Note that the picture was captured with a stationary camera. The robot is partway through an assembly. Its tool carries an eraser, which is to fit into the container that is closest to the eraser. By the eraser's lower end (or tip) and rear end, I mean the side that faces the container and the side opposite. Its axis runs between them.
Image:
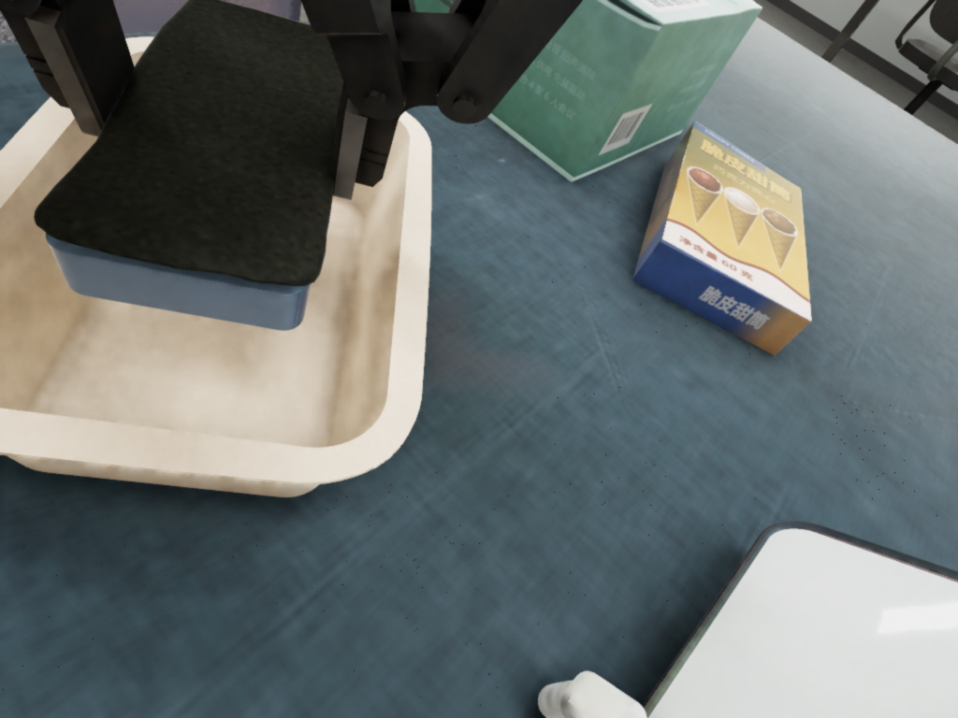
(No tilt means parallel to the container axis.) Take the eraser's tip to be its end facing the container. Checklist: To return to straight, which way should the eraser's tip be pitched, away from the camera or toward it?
The tip should be pitched 5° toward the camera.
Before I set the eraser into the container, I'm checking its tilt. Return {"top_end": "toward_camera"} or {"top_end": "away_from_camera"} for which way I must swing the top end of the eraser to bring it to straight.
{"top_end": "away_from_camera"}
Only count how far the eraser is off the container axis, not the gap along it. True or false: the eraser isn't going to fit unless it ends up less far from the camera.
True
